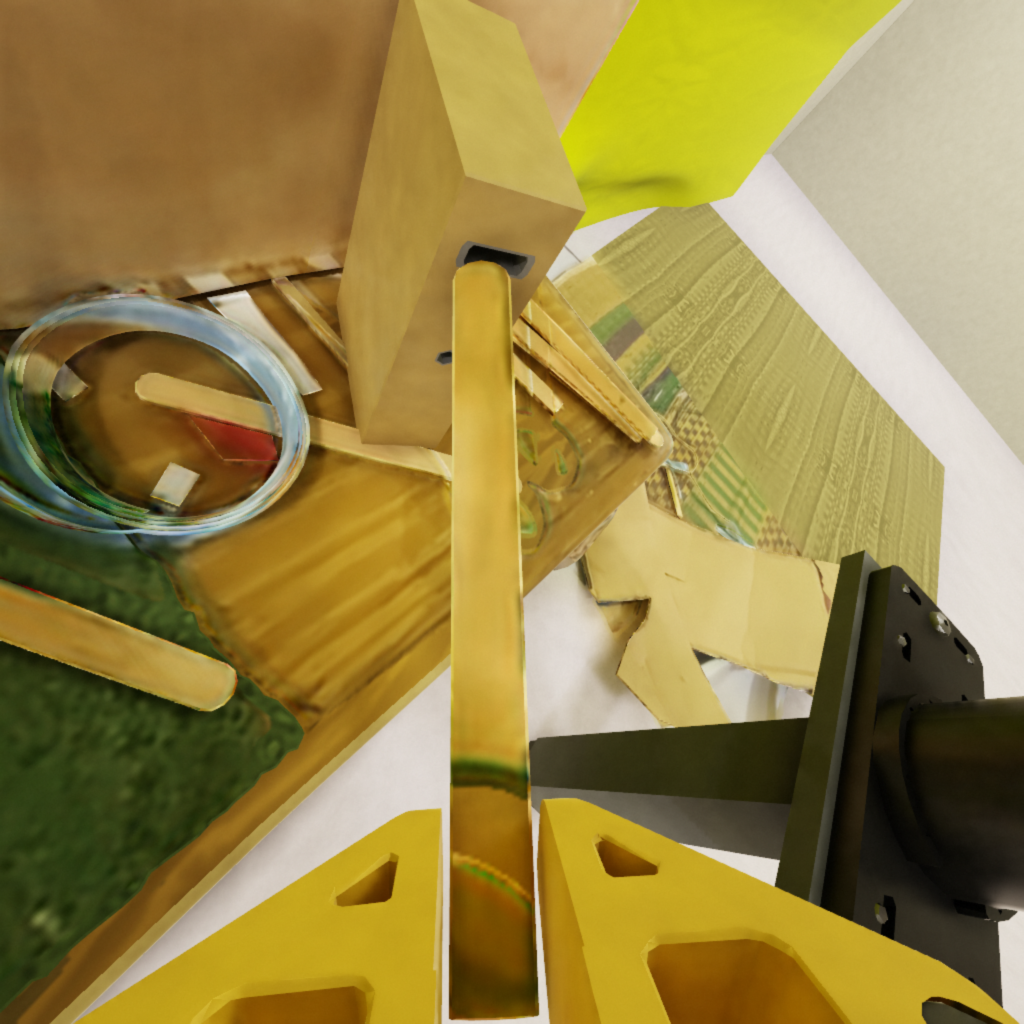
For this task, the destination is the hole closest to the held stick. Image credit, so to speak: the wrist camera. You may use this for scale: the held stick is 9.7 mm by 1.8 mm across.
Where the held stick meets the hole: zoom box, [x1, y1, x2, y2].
[270, 70, 680, 480]
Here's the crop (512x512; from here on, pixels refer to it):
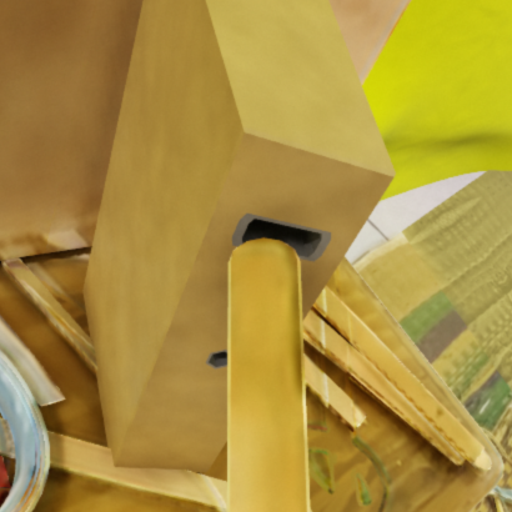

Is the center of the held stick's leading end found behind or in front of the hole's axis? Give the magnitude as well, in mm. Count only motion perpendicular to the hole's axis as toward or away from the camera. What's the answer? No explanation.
in front, 9.4 mm

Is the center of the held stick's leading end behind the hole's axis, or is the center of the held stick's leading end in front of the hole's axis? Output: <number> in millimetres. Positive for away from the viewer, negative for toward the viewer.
-9.4

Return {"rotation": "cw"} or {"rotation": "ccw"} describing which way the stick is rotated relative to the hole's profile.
{"rotation": "ccw"}

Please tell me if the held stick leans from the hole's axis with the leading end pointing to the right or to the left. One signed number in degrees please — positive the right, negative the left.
+12

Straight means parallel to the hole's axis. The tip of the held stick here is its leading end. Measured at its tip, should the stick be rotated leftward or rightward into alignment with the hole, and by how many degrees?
Leftward, 12°

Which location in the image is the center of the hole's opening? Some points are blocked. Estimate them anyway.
(282, 238)

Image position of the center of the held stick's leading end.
(264, 240)

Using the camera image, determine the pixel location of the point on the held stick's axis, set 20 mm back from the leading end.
(266, 365)

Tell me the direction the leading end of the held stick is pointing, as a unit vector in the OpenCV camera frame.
[-0.03, -0.95, 0.31]

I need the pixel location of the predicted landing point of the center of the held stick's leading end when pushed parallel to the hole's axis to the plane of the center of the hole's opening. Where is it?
(251, 195)
